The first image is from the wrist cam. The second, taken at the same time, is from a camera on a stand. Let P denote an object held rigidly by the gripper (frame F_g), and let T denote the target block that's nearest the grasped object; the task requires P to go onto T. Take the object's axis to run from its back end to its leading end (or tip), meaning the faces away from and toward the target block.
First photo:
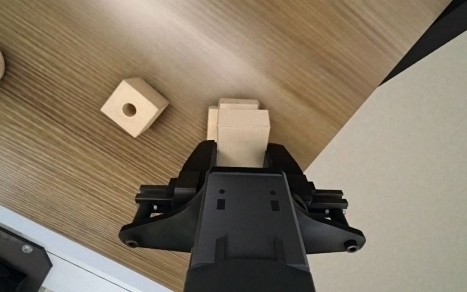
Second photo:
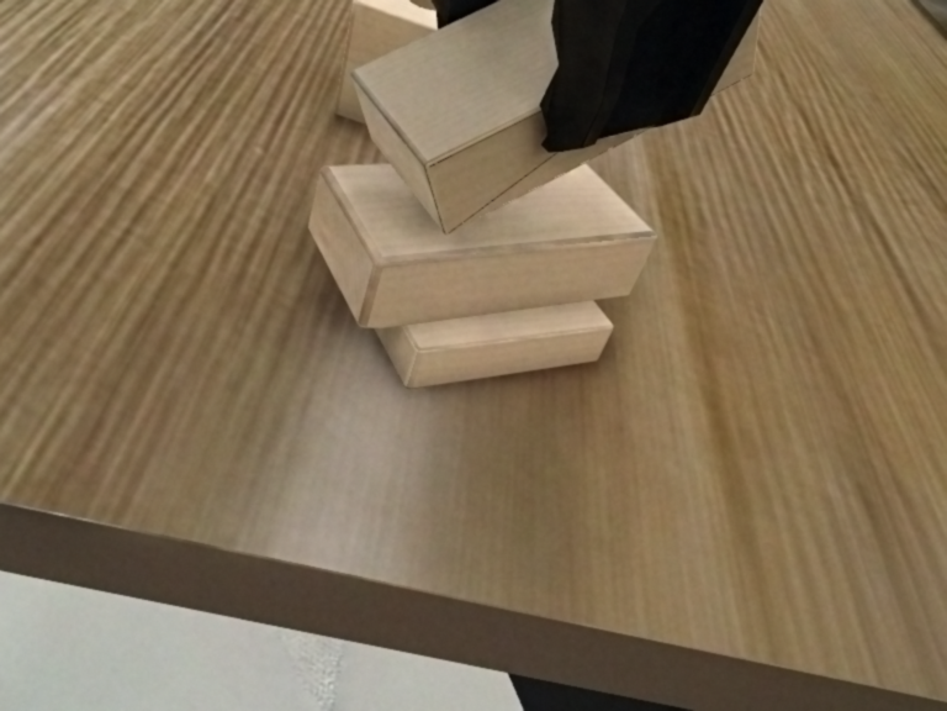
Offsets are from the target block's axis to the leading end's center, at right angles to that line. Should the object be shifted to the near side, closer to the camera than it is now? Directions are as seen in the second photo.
Yes

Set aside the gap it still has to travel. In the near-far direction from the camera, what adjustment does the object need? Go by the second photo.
Move it nearer the camera.

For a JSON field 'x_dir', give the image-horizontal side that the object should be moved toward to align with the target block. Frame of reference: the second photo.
left

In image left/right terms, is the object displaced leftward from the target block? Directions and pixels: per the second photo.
No

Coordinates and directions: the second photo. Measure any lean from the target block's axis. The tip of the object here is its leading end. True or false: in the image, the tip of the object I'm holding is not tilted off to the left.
True

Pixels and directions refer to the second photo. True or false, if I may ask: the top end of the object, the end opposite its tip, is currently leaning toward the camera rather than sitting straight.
True

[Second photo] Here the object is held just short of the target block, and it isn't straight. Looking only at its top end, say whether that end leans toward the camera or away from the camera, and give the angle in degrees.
Toward the camera, 19°

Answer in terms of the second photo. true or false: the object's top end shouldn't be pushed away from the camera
false
